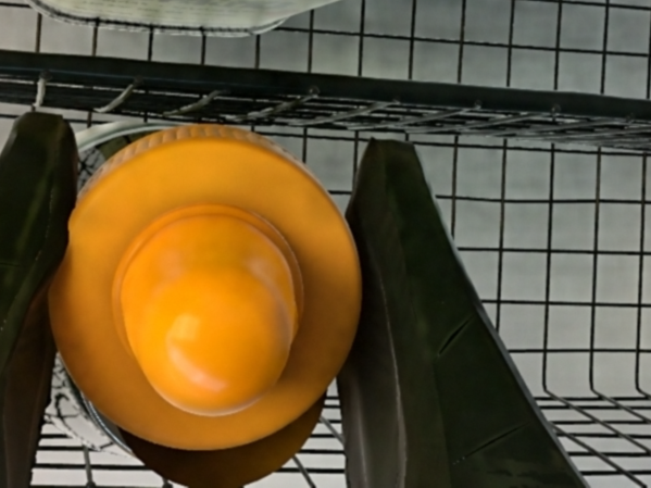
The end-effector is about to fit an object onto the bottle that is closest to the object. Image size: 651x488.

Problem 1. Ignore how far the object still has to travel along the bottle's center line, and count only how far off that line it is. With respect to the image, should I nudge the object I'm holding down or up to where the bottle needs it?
down
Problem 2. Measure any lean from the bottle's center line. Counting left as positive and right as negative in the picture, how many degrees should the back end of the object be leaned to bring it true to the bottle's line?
-6°
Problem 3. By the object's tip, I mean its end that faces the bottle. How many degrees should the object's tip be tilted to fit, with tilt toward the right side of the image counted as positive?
-6°
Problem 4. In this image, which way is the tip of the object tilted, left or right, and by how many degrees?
Right, 6 degrees
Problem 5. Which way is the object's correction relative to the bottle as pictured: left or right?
Right
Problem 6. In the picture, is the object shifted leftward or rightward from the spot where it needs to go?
It's shifted leftward.
